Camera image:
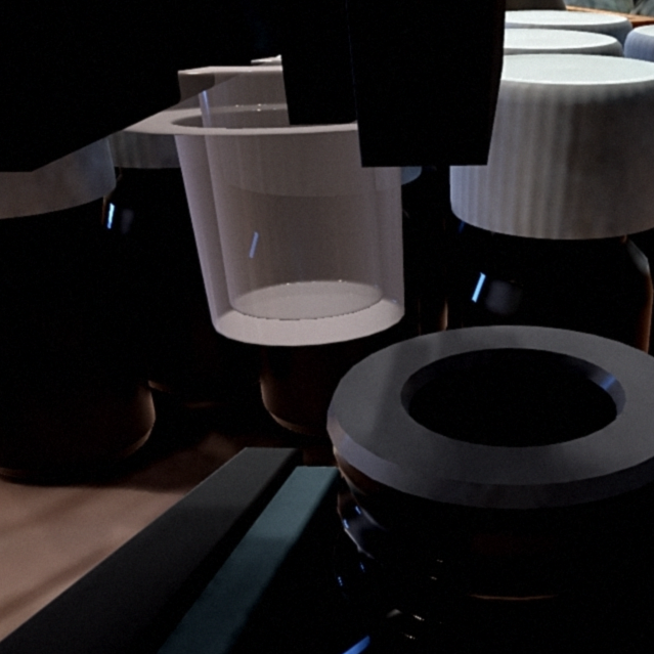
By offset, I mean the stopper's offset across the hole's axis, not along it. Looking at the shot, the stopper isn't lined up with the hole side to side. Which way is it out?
Left
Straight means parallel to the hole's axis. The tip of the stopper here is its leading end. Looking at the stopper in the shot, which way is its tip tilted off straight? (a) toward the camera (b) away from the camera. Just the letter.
a
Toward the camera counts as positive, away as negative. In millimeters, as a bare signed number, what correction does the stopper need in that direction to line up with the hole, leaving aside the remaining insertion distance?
5
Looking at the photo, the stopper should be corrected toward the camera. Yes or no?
Yes
